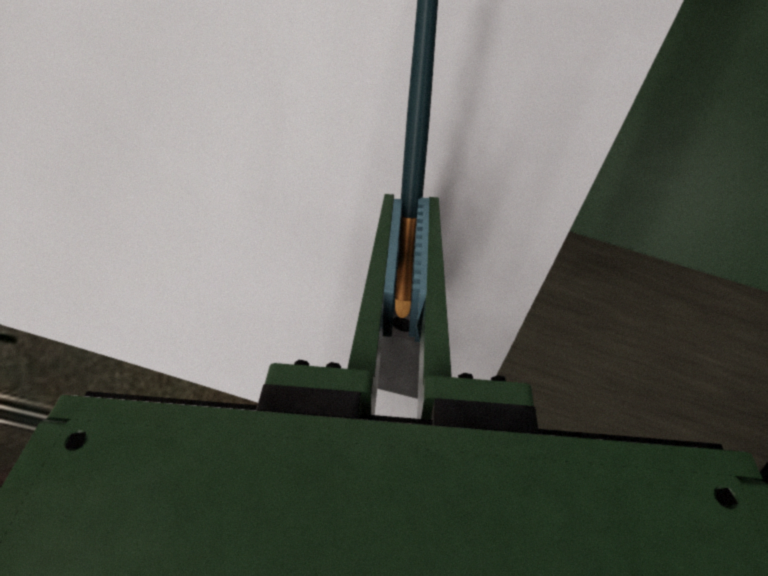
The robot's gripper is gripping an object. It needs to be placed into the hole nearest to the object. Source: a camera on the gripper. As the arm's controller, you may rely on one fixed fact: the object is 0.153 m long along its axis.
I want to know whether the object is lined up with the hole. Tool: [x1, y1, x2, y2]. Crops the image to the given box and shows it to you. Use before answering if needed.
[350, 260, 450, 360]
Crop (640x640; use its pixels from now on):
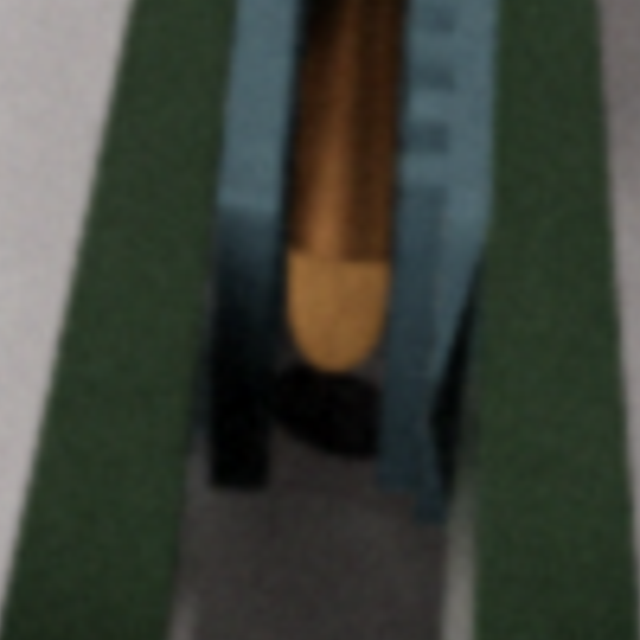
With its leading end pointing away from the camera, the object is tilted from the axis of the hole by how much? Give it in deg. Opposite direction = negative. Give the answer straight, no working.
-7
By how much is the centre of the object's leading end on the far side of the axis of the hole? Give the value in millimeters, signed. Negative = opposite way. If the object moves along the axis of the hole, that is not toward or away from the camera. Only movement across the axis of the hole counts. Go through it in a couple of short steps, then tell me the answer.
Leading end at [332, 371], hole at [335, 411]
Gap along the axis ≈ 4.9 mm
Pushed straight in, it lands at [311, 428]
Its miss has a component of 24.3 px toward the camera
Scale that way ≈ 9.46 px/mm
Offset = 24.3 / 9.46 = 2.6 mm
Final answer: -2.6
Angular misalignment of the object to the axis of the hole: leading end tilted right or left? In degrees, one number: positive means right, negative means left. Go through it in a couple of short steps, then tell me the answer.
Leading end at [332, 371]
10 mm back along its center line: [344, 230]
If it were straight, that would be at [377, 248]
The difference has a component of 37.9 px left
At about 16.2 px/mm, that's 37.9 / 16.2 = 2.3 mm
Its rear end leans asin(2.3 / 10) = 13° that way, so its leading end points right
Final answer: 13
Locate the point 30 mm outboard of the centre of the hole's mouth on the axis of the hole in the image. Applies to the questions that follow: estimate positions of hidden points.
[475, 35]
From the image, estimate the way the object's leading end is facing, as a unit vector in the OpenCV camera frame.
[-0.06, 0.90, 0.44]
